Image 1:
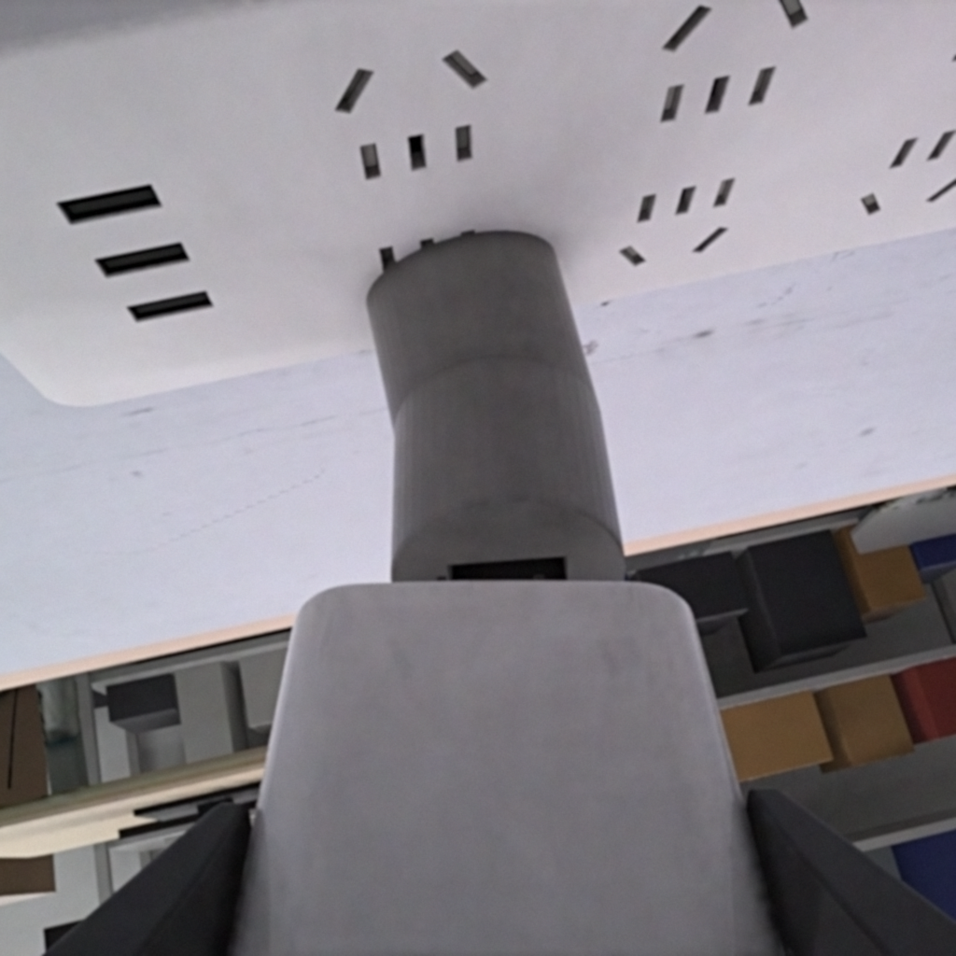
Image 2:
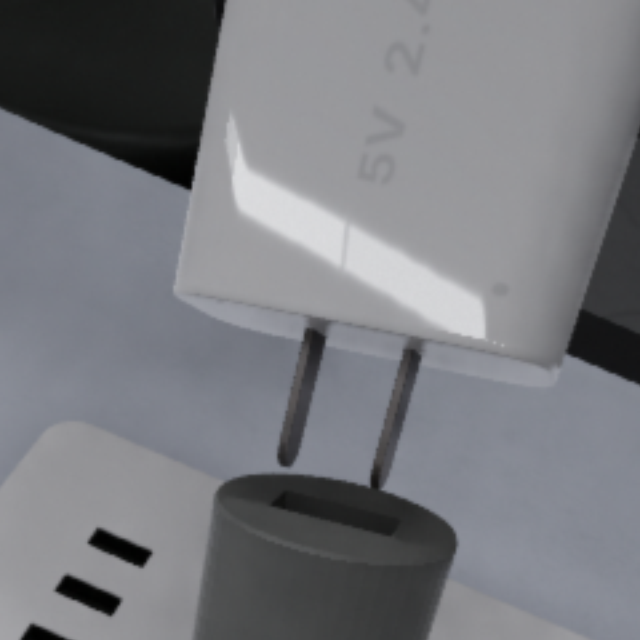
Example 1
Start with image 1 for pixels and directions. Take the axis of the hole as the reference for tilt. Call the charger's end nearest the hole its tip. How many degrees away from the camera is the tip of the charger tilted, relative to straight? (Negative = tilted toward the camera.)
13.4°
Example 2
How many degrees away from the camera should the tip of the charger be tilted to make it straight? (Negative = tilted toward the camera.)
-13.4°
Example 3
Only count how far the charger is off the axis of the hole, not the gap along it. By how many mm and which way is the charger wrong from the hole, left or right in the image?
3 mm left
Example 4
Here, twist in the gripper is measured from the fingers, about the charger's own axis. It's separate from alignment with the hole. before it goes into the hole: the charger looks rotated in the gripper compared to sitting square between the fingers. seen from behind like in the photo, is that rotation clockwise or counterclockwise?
clockwise
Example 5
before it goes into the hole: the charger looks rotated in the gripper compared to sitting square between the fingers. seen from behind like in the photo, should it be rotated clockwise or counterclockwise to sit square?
counterclockwise
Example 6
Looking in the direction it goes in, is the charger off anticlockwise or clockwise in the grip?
clockwise
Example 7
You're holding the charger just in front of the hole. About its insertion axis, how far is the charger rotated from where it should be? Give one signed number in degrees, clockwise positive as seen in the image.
+4.6°
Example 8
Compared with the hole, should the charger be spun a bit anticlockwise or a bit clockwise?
anticlockwise
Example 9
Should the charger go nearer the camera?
No
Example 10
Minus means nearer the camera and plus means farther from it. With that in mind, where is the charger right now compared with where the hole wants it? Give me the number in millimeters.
-3 mm
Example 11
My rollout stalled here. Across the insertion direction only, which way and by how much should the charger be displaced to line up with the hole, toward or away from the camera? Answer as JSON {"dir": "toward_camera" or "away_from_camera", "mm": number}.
{"dir": "away_from_camera", "mm": 3}
